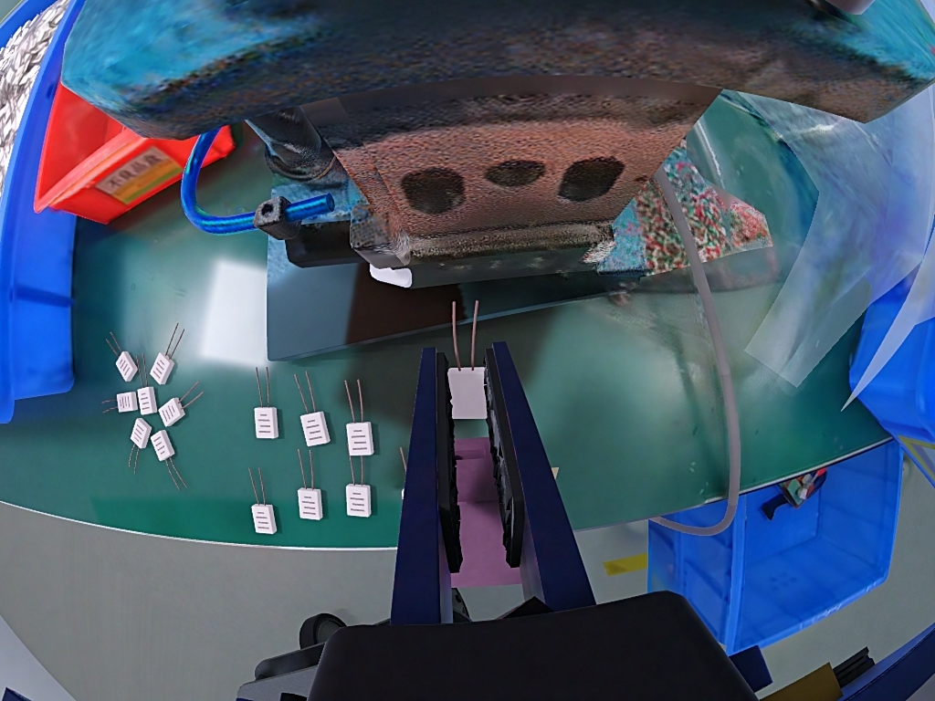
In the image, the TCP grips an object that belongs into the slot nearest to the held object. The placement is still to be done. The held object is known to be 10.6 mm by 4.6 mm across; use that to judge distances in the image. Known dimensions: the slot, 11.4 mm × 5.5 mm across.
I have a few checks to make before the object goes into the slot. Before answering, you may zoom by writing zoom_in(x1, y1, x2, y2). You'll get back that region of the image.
zoom_in(340, 290, 590, 540)
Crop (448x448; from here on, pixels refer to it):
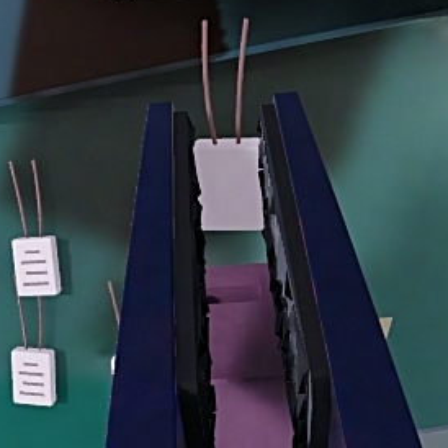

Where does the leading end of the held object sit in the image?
(233, 224)

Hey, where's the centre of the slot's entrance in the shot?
(230, 294)

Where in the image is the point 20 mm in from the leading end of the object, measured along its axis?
(224, 110)

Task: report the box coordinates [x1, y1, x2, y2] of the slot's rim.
[197, 284, 262, 304]

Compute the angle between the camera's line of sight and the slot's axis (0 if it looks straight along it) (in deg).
57

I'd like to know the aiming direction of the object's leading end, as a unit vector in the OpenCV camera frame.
[0.07, 0.93, 0.35]

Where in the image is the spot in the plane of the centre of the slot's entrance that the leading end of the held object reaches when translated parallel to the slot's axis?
(241, 308)

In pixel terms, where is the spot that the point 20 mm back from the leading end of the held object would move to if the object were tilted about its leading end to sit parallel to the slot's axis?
(223, 109)

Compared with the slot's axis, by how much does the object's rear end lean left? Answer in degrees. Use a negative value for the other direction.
-1

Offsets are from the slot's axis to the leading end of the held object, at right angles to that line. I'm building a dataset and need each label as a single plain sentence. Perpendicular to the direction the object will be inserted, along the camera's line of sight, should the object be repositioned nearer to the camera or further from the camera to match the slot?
It should be repositioned further from the camera.

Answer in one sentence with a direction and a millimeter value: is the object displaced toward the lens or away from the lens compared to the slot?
It is displaced 5 mm toward the lens.

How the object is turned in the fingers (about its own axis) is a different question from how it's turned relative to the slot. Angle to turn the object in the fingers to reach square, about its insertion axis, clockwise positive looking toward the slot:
-10°

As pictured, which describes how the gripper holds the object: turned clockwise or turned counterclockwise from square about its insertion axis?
It's held turned clockwise from square.

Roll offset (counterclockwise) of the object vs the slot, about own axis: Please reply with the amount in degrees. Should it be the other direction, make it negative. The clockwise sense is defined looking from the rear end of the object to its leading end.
-6

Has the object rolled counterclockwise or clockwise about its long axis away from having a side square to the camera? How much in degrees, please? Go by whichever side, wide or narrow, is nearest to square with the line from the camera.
9° clockwise
